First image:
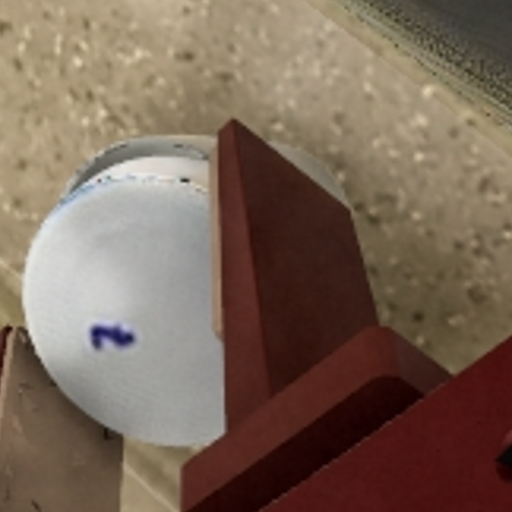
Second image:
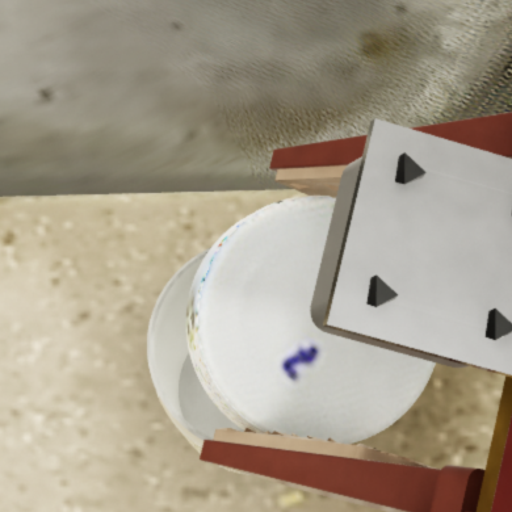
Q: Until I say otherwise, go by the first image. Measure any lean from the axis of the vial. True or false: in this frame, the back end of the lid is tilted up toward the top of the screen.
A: False

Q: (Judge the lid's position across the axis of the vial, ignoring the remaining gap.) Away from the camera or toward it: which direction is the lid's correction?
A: Away from the camera.

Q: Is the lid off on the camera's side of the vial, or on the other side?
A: the camera's side

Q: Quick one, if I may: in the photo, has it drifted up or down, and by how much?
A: Down, 6 mm

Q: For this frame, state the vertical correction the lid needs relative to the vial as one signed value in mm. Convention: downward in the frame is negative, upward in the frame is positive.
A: +6 mm

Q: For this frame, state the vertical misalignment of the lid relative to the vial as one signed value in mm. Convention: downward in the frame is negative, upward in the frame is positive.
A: -6 mm
